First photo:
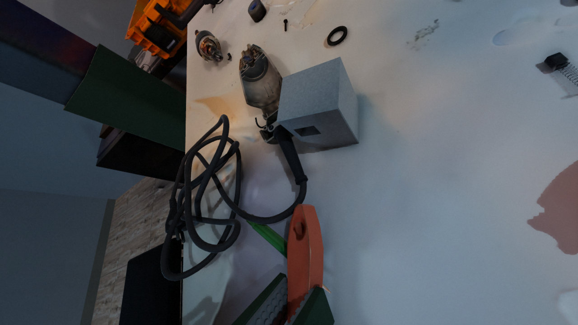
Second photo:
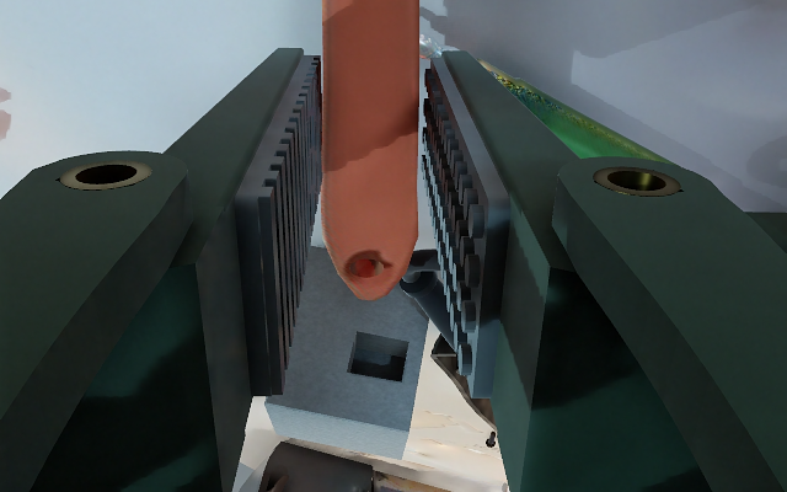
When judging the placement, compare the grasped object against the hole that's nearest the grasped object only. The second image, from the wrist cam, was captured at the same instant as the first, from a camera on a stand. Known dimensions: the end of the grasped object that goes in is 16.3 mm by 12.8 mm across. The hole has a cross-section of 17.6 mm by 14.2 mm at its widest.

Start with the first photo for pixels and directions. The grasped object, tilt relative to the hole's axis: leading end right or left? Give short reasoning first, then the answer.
Leading end at (305, 204)
50 mm back along its center line: (302, 285)
If it were straight, that would be at (298, 287)
The difference has a component of 3.3 px right
At about 1.64 px/mm, that's 3.3 / 1.64 = 2.0 mm
Its back end leans asin(2.0 / 50) = 2° that way, so its leading end points left
Final answer: left
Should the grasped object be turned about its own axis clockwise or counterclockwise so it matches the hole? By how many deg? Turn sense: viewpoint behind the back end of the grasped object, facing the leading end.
clockwise, 12°
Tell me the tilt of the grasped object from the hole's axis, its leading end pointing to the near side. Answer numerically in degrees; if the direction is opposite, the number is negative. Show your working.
If it were straight, the grasped object would be seen about 86° from end-on
It's seen about 91° from end-on
Its back end leans 91 - 86 = 5° to the far side, so its leading end points to the near side
Final answer: 5
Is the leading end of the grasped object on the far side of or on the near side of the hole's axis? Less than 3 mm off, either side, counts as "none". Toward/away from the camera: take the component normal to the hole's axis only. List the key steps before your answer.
The first photo: leading end at (305, 204), hole at (307, 131)
The second photo: leading end at (369, 279), hole at (378, 356)
Let g be the gap along the axis, d the offset away from the first photo's camera, and s the offset to the right in the first photo
s ≈ 3.2 mm
In the first photo it looks 48.7 mm out along the axis: 0.9 g + 0.44 d - 0.01 s = 48.7
In the second photo it looks 18.7 mm out along the axis: 0.34 g + 0.78 d + 0.53 s = 18.7
Solving: g = 55.3 mm, d = -2.3 mm
Final answer: none
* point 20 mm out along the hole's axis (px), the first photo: (305, 155)
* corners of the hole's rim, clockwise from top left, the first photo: (292, 129), (313, 125), (321, 133), (301, 136)
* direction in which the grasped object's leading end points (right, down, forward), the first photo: [0.06, -0.98, 0.20]
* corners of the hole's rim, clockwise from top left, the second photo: (355, 331), (409, 341), (401, 383), (346, 372)
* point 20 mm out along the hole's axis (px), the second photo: (380, 333)
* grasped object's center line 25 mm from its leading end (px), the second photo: (373, 219)
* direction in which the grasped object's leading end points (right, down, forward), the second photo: [-0.07, 0.56, 0.83]
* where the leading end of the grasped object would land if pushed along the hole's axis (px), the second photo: (365, 355)
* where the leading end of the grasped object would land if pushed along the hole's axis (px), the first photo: (311, 130)
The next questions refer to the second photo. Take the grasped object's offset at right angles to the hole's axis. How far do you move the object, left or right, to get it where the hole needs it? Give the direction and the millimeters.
3.9 mm right
